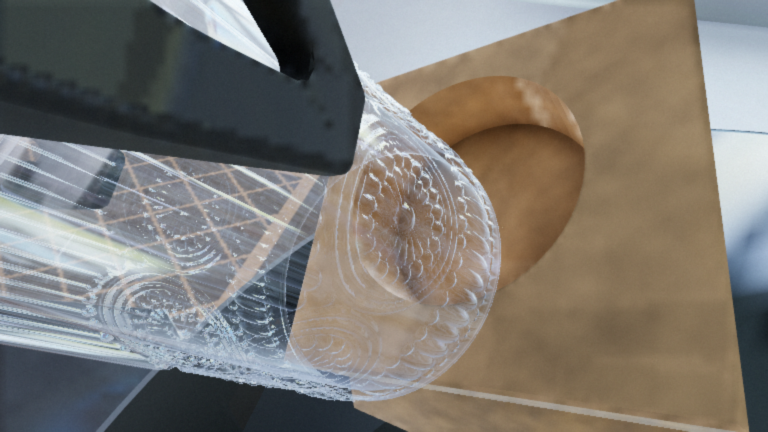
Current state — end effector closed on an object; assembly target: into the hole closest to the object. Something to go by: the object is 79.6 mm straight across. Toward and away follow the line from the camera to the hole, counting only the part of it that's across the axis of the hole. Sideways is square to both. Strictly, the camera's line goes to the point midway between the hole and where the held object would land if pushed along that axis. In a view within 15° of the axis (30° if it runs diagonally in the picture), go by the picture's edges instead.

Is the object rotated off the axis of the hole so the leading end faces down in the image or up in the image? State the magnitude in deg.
up, 1 degree
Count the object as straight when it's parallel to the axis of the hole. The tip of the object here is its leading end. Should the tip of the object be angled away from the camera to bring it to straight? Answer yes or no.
no
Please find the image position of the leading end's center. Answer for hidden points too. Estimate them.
(376, 262)
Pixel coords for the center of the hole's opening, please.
(450, 181)
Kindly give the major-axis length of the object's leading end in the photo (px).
260 px
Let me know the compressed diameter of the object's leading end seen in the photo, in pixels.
210 px
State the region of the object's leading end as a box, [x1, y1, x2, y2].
[282, 148, 501, 400]
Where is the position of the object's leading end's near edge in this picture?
(469, 347)
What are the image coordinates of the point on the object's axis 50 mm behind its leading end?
(253, 201)
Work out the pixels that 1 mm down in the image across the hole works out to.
3.1
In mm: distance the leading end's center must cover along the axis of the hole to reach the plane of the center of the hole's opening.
7.5 mm
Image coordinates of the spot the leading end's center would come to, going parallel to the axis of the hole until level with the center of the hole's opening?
(390, 270)
